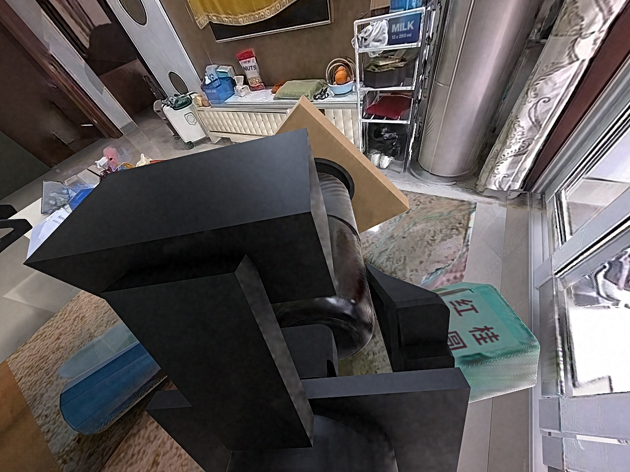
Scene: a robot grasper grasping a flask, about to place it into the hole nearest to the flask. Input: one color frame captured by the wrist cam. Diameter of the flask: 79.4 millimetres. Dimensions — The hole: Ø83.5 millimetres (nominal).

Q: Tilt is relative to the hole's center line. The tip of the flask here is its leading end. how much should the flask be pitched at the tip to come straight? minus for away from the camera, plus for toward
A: +19°
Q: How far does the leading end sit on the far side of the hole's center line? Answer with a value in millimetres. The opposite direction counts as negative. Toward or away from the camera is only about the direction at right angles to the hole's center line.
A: -2
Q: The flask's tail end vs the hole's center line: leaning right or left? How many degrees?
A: right, 5°
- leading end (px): (318, 203)
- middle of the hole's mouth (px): (318, 189)
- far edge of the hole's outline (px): (314, 210)
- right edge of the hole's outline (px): (349, 195)
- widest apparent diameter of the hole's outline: 63 px
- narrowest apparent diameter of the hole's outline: 48 px
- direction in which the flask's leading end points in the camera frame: [0.01, -0.58, 0.82]
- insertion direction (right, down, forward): [0.14, -0.80, 0.59]
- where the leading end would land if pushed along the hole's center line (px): (320, 188)
